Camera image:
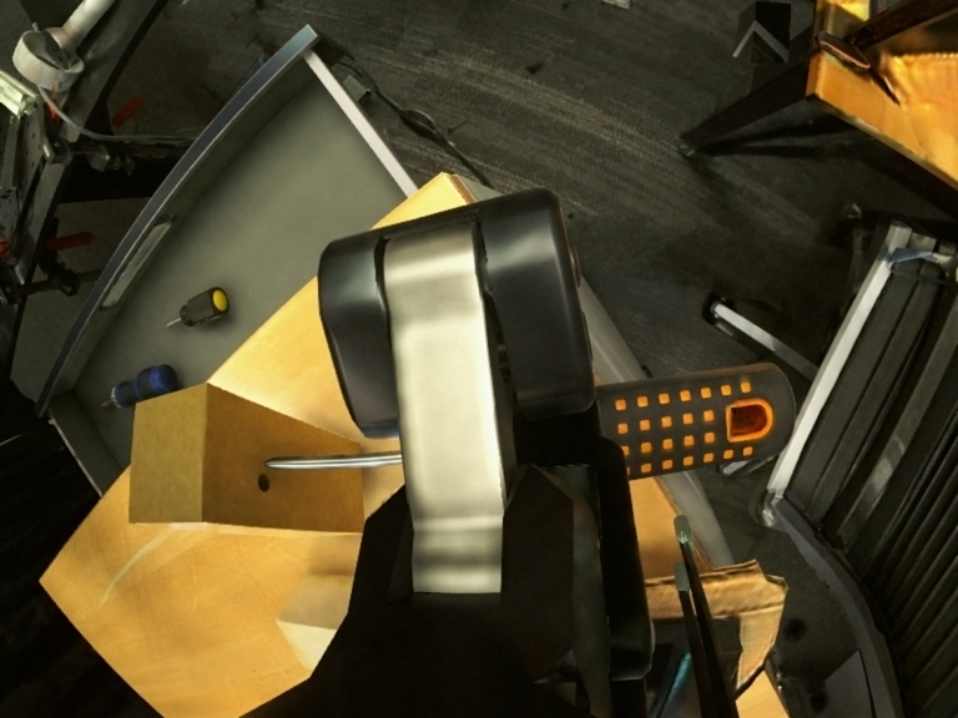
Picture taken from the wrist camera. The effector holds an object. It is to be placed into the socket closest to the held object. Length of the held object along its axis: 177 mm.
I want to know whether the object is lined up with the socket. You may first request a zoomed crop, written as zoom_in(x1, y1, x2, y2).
zoom_in(210, 390, 340, 520)
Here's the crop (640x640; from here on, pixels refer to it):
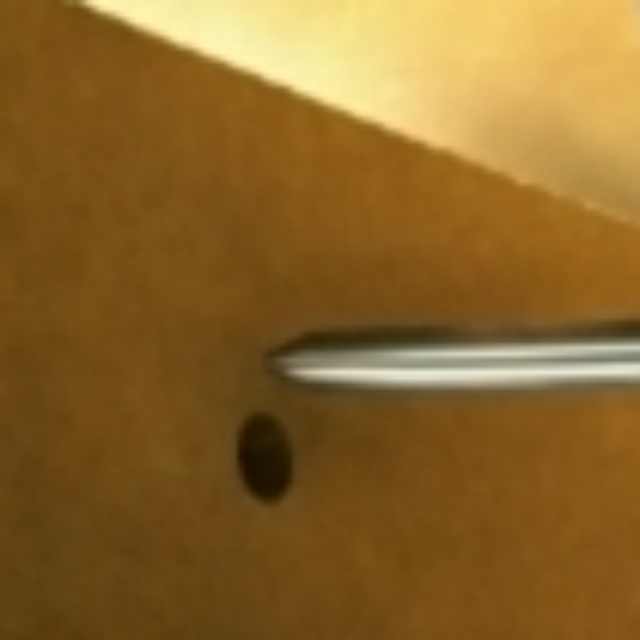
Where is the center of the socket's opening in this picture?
(265, 457)
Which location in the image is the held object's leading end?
(269, 363)
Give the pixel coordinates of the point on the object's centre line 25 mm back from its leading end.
(562, 346)
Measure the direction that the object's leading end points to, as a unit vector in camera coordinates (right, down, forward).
[-0.98, 0.13, 0.15]
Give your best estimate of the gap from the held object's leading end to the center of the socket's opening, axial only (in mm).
1.5 mm
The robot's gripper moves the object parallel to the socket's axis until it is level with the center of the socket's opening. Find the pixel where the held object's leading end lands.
(253, 365)
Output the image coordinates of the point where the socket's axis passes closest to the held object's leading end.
(281, 456)
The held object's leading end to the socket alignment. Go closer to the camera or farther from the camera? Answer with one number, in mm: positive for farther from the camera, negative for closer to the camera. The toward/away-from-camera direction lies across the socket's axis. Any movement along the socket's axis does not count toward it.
-0.2
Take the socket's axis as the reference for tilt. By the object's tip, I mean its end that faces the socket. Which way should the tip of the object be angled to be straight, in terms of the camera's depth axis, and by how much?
Away from the camera, 5°
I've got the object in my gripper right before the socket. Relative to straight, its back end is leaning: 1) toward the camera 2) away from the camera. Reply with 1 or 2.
2
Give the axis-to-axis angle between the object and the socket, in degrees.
7 deg
